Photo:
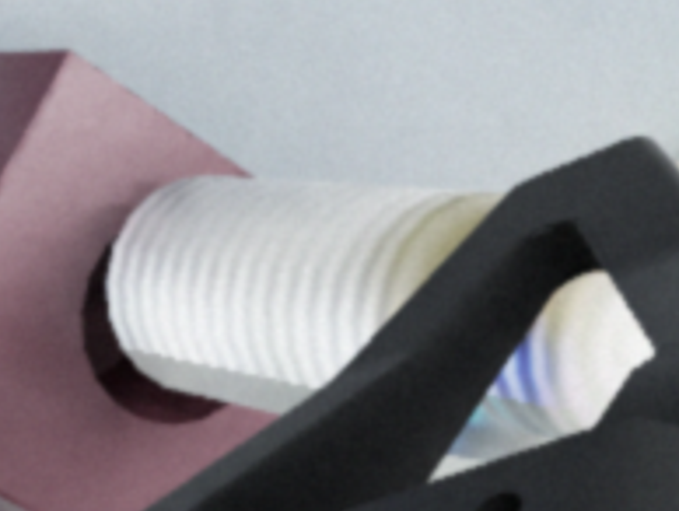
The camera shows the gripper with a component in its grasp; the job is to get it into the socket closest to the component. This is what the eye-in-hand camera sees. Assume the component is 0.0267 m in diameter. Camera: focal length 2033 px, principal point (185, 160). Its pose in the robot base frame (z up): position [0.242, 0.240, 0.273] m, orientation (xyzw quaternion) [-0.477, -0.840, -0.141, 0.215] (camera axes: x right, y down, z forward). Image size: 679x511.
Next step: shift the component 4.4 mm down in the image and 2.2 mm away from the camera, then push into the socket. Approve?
Yes. It's already straight, so go ahead.
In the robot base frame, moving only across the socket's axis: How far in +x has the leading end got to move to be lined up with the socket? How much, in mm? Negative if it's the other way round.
3.4
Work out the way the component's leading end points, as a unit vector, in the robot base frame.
[0.02, -0.01, -1.00]
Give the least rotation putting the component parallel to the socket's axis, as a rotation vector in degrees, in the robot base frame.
[1, 1, 0]
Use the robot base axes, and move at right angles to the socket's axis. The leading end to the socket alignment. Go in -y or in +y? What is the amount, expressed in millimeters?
+y, 3.5 mm
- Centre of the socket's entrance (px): (179, 315)
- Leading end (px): (193, 282)
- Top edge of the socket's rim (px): (199, 207)
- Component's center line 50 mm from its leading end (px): (441, 319)
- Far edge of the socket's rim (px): (271, 331)
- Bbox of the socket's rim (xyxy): [82, 207, 271, 423]
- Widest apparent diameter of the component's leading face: 206 px
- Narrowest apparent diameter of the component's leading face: 175 px
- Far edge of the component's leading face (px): (278, 298)
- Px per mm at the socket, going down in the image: 7.9
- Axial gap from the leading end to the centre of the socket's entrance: 5.7 mm
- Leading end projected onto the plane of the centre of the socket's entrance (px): (171, 279)
